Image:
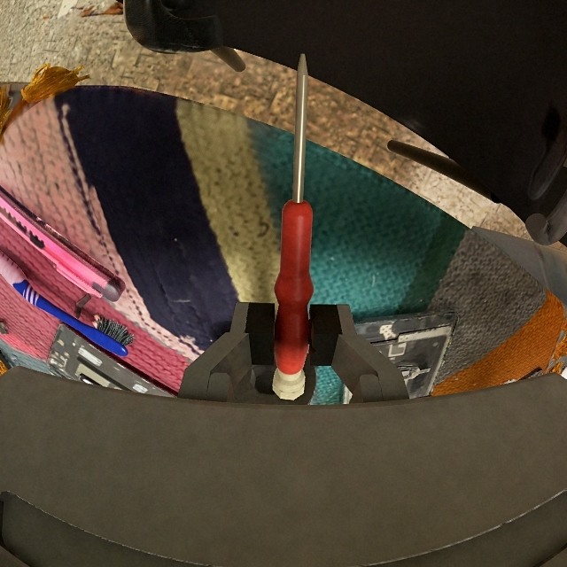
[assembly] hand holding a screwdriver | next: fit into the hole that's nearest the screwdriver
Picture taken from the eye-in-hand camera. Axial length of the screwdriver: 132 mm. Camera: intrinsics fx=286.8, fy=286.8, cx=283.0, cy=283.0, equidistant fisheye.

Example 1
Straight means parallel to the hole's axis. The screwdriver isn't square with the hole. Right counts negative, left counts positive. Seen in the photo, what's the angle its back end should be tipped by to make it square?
2°
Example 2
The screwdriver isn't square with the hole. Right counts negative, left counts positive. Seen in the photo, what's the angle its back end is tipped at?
-2°
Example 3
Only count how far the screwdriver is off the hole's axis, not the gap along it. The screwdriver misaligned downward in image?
Yes
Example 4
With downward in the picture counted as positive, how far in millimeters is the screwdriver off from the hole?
+6.3 mm
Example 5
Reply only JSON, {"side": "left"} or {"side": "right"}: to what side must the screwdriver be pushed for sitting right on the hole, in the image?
{"side": "left"}
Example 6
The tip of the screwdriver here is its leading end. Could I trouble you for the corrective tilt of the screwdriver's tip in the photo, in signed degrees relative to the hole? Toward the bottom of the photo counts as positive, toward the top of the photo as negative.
-20°
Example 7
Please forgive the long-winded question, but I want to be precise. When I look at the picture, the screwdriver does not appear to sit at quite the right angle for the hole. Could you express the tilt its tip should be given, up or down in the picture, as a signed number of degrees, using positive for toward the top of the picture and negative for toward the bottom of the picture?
+20°
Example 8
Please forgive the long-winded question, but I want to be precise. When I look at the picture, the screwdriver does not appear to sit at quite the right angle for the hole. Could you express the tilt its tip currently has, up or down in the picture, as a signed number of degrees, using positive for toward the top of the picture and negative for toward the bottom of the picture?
-20°
